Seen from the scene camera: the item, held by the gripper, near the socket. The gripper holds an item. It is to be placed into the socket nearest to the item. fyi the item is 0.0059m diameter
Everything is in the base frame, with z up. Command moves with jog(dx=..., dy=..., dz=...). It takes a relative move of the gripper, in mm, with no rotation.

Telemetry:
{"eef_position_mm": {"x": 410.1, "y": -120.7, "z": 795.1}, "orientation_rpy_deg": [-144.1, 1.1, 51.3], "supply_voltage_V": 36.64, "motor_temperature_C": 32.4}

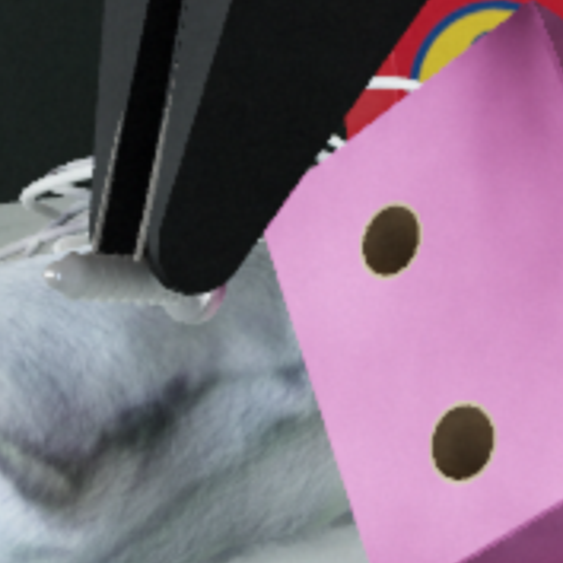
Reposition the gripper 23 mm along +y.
jog(dx=0.0, dy=23.0, dz=0.0)

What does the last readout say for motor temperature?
32.4 C
